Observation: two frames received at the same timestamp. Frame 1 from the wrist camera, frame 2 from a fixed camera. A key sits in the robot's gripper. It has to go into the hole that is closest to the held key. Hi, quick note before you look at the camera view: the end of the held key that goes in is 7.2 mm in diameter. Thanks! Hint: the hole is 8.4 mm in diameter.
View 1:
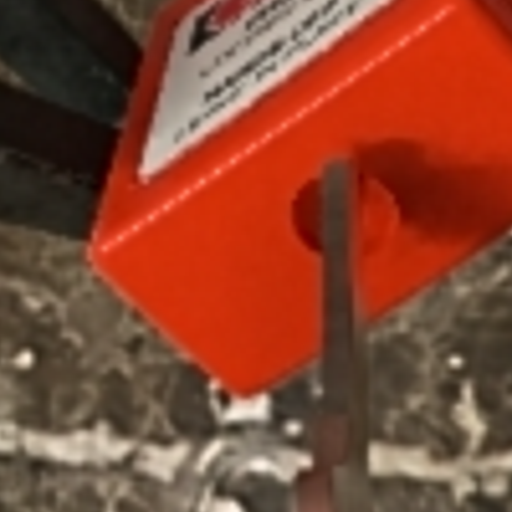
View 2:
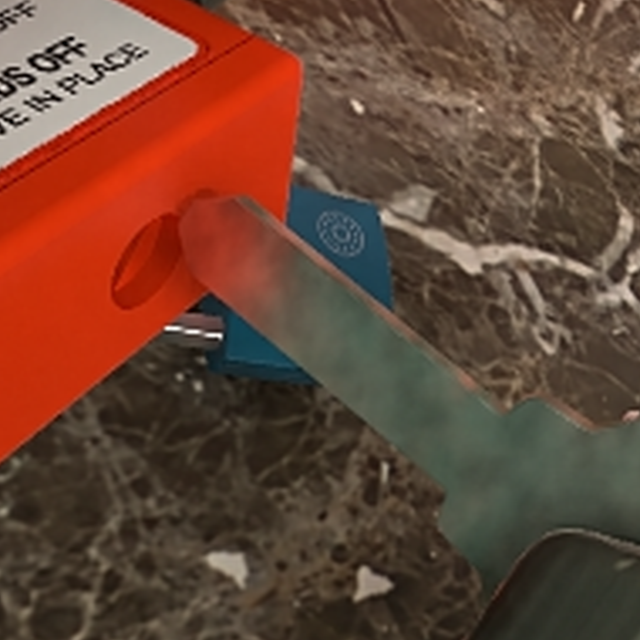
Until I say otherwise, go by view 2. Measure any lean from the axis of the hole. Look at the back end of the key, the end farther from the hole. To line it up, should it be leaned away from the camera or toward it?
Toward it
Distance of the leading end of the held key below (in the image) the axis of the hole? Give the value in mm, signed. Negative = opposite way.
-4.9
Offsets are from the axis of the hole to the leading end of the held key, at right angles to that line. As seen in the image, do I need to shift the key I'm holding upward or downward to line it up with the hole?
downward
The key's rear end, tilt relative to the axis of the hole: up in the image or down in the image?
Down
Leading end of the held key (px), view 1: [342, 170]
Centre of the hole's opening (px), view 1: [344, 216]
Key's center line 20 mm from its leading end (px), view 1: [345, 363]
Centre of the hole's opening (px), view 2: [149, 261]
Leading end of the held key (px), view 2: [190, 211]
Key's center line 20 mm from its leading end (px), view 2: [387, 373]
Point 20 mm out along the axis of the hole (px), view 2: [364, 386]
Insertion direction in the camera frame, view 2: [-0.86, -0.46, 0.23]
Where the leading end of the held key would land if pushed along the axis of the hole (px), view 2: [177, 203]
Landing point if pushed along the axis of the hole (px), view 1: [343, 161]
